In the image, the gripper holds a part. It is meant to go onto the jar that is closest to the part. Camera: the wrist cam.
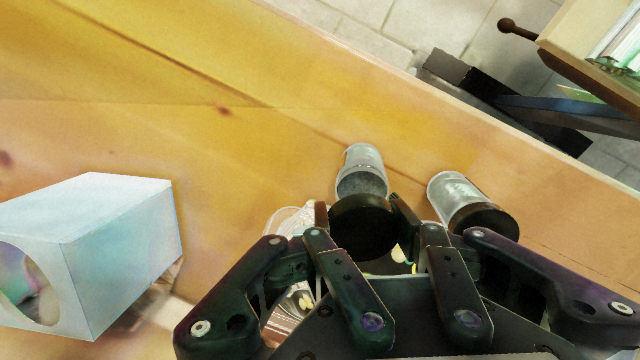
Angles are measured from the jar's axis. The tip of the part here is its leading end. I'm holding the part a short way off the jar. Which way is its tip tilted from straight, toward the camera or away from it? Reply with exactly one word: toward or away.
toward
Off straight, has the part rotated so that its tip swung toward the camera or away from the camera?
Toward the camera
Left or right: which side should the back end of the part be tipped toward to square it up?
Left
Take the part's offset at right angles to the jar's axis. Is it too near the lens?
No
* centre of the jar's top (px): (361, 191)
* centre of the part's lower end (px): (359, 222)
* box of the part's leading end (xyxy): [324, 192, 395, 247]
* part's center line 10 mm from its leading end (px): (362, 233)
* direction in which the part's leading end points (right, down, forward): [-0.03, -0.52, 0.85]
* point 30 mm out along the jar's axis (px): (362, 209)
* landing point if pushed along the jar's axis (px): (359, 195)
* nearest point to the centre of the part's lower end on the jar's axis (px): (362, 217)
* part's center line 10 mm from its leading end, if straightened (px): (359, 230)
